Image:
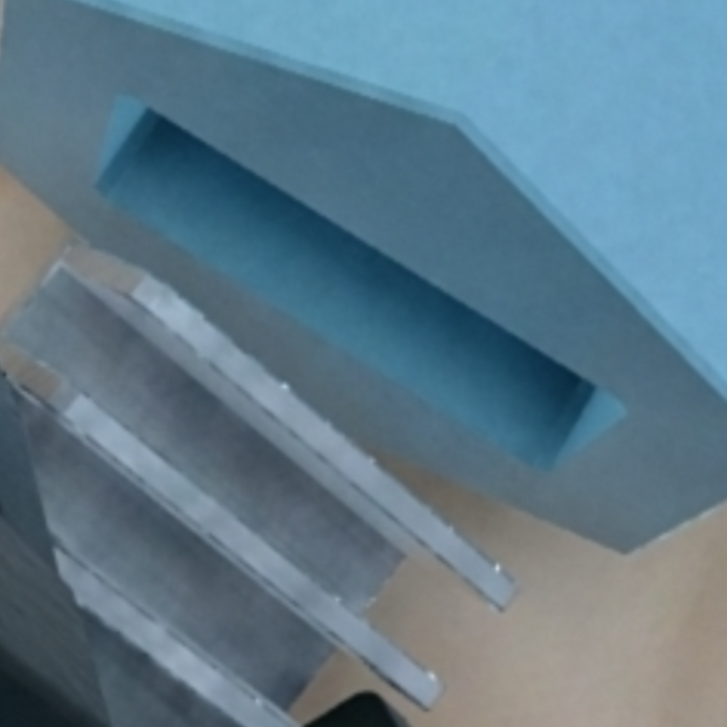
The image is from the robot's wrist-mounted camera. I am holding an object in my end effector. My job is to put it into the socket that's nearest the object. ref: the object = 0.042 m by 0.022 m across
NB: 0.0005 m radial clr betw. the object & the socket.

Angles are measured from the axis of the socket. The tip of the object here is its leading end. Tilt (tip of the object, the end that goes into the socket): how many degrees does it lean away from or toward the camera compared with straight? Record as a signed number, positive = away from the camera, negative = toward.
-11°

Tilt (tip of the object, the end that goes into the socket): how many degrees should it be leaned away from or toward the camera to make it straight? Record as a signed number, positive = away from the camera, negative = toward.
11°

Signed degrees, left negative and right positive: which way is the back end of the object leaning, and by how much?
-6°

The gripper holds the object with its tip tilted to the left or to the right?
The tip is tilted to the right.

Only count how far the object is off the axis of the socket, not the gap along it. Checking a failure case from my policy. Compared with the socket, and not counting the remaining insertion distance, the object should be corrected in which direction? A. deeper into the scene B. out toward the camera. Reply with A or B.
B

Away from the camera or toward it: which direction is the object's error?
Away from the camera.
